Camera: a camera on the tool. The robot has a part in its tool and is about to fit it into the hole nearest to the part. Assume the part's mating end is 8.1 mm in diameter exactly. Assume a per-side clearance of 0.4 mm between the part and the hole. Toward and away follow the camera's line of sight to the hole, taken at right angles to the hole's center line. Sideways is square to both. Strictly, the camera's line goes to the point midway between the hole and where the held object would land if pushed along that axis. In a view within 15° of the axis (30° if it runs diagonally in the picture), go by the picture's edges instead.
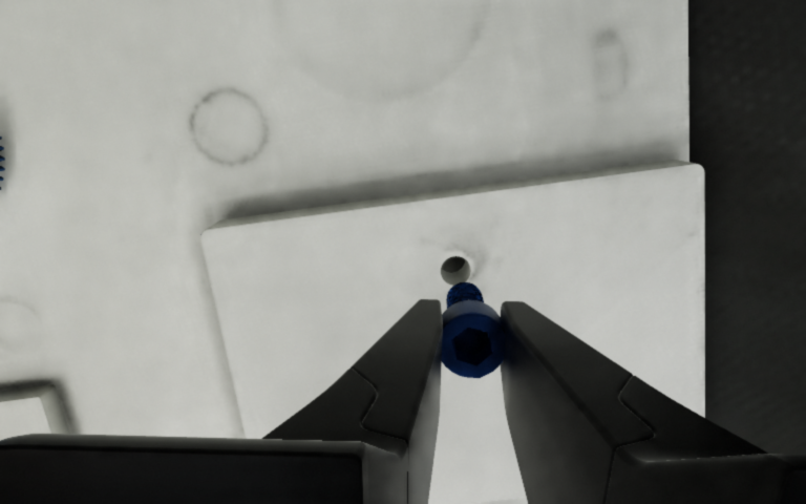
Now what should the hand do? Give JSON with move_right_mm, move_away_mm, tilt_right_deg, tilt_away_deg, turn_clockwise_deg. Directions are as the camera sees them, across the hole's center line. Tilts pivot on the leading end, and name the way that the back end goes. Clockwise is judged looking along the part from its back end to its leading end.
{"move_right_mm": 0.3, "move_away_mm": 6.5, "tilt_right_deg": 3, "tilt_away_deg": 2, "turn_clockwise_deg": 0}
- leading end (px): (464, 298)
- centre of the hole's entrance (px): (455, 270)
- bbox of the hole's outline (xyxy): [441, 256, 470, 285]
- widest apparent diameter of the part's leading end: 36 px
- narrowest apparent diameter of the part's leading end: 34 px
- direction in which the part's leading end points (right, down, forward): [0.05, -0.23, 0.97]
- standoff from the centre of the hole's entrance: 43.2 mm
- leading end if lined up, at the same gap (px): (474, 323)
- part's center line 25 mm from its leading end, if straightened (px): (479, 342)
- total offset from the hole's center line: 6.5 mm
